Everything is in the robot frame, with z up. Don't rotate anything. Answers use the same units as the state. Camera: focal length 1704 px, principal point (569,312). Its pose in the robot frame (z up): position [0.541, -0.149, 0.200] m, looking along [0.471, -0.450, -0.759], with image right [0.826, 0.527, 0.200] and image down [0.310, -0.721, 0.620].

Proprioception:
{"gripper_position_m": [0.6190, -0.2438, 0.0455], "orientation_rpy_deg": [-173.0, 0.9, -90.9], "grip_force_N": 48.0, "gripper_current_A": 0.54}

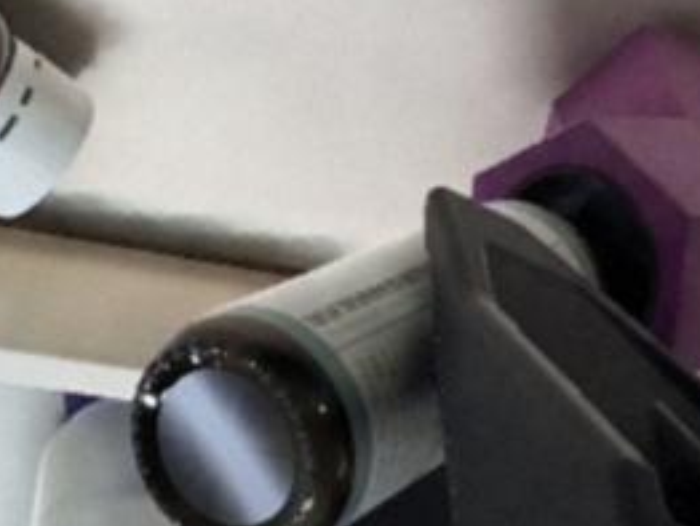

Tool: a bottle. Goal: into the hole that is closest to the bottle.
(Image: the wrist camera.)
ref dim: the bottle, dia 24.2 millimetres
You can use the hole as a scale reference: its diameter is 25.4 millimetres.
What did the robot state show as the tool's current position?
[0.6190, -0.2438, 0.0455]

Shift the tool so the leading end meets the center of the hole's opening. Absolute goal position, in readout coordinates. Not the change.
[0.6221, -0.2431, 0.0432]

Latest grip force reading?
48.0 N
